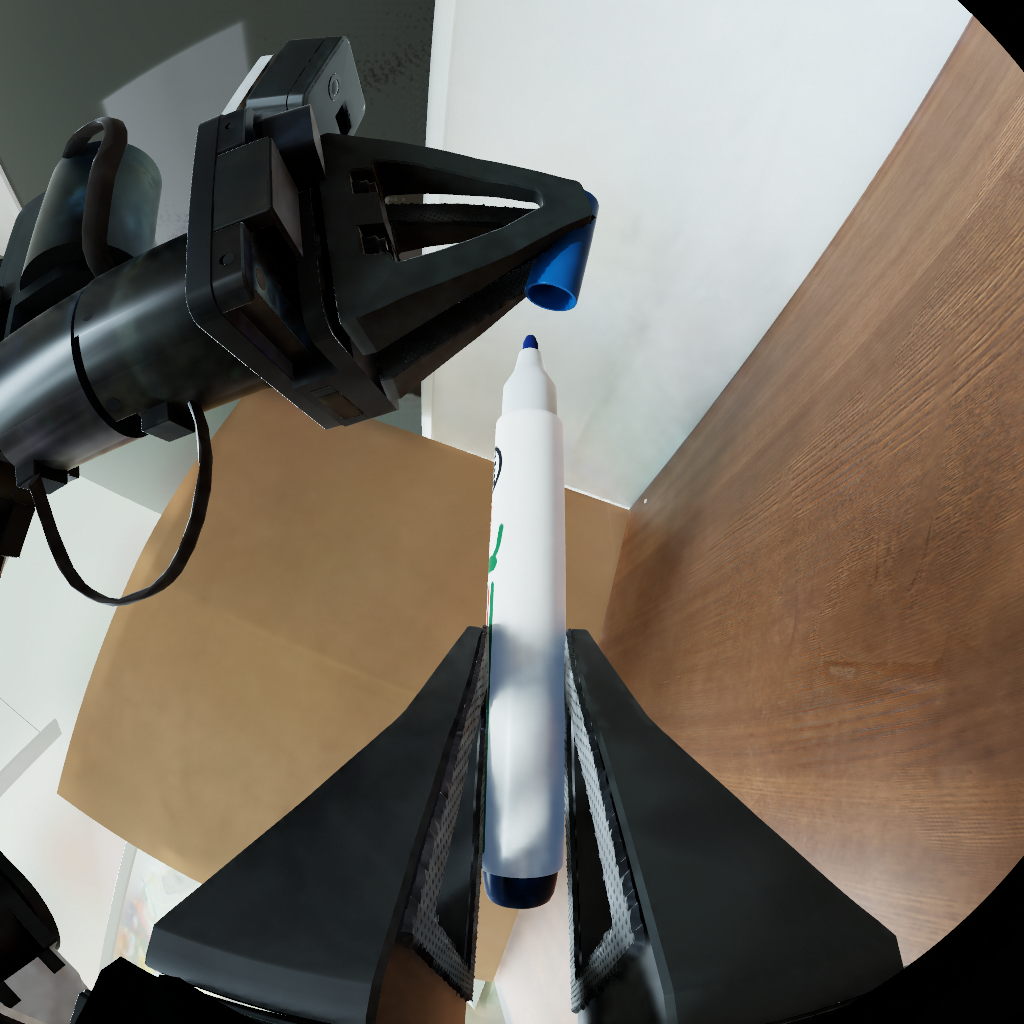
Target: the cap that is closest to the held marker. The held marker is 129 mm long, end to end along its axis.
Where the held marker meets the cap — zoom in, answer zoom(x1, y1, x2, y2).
zoom(460, 190, 700, 430)
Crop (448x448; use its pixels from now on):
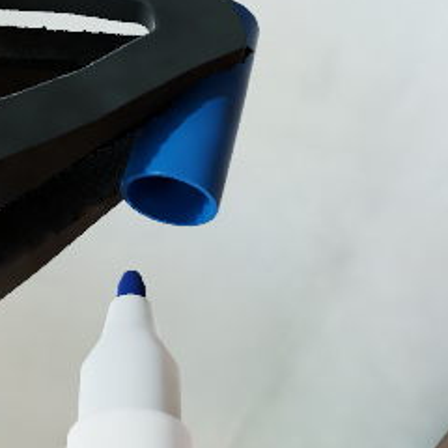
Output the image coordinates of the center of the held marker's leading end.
[131, 272]
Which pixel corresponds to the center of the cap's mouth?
[169, 200]
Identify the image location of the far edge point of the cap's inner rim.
[163, 220]
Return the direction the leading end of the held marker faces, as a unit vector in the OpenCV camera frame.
[0.03, -0.93, 0.37]
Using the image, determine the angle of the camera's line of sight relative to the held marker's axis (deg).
48.7
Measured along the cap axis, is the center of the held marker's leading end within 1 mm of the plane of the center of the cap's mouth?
no
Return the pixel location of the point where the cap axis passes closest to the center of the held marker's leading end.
[142, 299]
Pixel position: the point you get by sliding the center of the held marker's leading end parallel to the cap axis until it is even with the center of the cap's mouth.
[160, 169]
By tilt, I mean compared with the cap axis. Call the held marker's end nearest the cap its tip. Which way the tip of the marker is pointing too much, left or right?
It points too much to the left.
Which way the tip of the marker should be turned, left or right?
It should be turned to the right.
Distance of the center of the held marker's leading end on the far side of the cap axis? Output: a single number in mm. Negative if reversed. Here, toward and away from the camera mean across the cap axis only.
-8
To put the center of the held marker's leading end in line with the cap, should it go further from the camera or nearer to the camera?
further
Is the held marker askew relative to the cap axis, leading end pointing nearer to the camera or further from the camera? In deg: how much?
16.7° further
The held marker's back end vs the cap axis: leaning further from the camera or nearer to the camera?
nearer
